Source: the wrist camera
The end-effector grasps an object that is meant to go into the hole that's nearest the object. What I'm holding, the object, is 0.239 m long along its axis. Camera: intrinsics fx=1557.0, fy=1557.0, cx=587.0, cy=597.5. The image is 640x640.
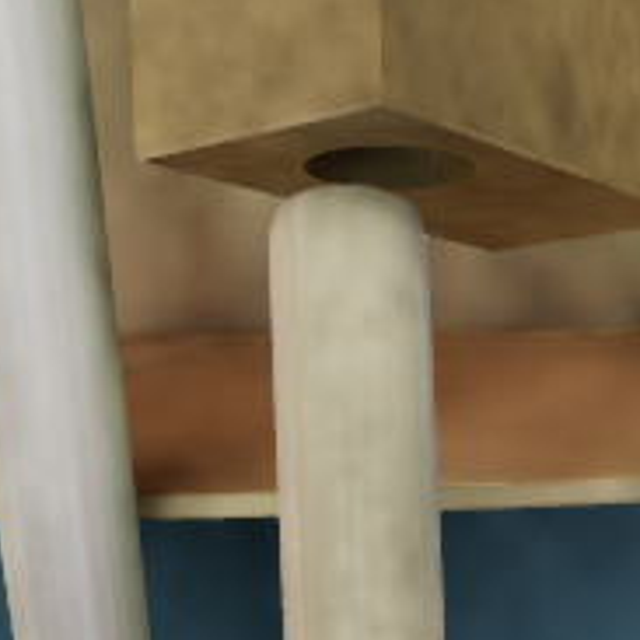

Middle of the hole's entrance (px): (391, 168)
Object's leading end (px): (346, 201)
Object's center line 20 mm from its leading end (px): (352, 395)
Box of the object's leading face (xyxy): [276, 172, 416, 229]
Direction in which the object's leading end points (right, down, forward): [-0.05, -0.99, 0.16]
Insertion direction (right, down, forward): [-0.02, -1.00, -0.03]
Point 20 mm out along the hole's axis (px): (396, 368)
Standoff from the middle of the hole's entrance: 3.4 mm
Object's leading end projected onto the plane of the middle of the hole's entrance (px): (345, 167)

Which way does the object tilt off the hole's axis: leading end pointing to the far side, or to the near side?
Far side

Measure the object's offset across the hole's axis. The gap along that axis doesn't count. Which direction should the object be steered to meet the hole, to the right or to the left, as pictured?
It should be steered to the right.

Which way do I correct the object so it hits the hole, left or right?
right
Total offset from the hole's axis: 4.5 mm
